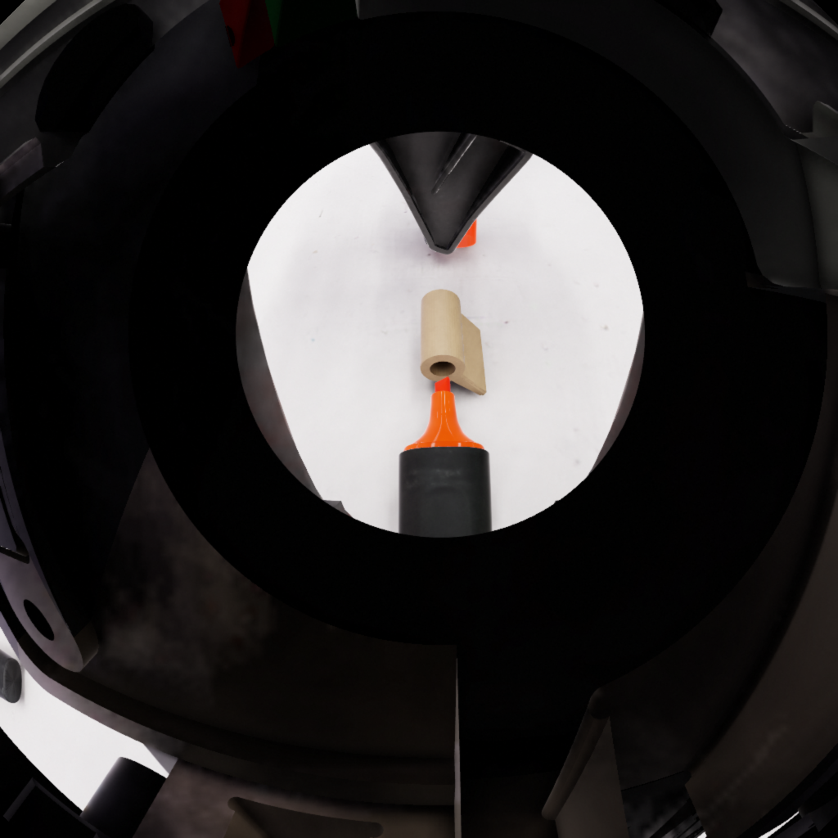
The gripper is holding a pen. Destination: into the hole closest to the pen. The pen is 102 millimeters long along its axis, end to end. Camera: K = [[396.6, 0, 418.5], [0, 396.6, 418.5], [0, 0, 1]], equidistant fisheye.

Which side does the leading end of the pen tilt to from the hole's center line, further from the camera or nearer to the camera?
Nearer

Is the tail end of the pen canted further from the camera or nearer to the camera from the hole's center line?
Further

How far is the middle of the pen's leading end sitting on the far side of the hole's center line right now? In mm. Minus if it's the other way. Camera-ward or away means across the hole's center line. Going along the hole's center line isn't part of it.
-6.4

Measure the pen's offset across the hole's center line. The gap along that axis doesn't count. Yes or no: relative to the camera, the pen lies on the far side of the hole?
No

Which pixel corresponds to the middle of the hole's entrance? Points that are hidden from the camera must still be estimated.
(442, 368)

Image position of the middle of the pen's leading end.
(443, 378)

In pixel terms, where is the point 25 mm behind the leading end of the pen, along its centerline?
(444, 448)

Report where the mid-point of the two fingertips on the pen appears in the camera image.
(445, 567)

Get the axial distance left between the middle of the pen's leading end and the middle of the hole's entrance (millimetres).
9.0 mm

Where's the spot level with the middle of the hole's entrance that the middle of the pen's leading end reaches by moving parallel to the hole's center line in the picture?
(442, 357)

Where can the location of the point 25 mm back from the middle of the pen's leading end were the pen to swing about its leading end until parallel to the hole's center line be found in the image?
(444, 444)
